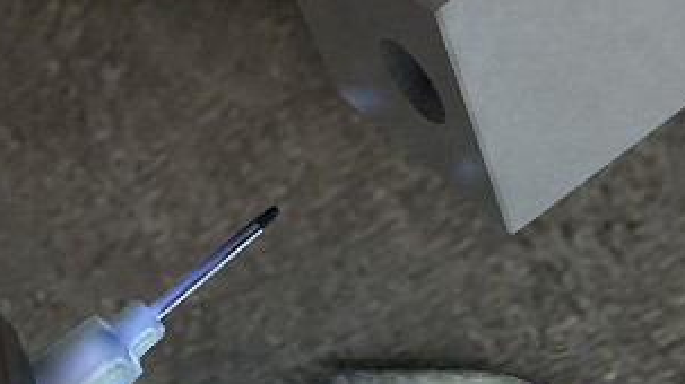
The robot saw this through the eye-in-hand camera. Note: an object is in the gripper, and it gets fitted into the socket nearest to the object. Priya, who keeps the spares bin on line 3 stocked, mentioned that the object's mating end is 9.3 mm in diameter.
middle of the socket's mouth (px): x=411, y=81
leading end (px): x=278, y=208
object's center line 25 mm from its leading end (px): x=112, y=348
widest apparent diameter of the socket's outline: 104 px
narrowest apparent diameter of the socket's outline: 31 px
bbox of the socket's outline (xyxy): [379, 37, 445, 124]
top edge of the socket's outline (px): x=381, y=39
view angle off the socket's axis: 73°
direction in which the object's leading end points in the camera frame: [0.76, -0.65, 0.09]
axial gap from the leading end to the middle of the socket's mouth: 21.9 mm
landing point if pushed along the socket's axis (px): x=429, y=96
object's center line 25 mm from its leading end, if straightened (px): x=104, y=336

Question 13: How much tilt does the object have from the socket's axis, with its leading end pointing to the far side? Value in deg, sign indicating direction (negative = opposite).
4

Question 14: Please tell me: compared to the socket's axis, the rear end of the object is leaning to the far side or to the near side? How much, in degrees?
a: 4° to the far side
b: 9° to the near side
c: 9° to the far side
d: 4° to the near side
d

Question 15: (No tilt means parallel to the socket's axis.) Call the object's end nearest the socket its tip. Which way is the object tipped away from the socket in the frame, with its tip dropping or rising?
rising

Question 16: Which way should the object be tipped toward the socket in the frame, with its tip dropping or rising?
dropping

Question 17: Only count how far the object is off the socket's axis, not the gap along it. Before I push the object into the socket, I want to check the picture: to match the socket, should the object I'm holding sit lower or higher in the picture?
higher

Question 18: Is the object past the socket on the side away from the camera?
No
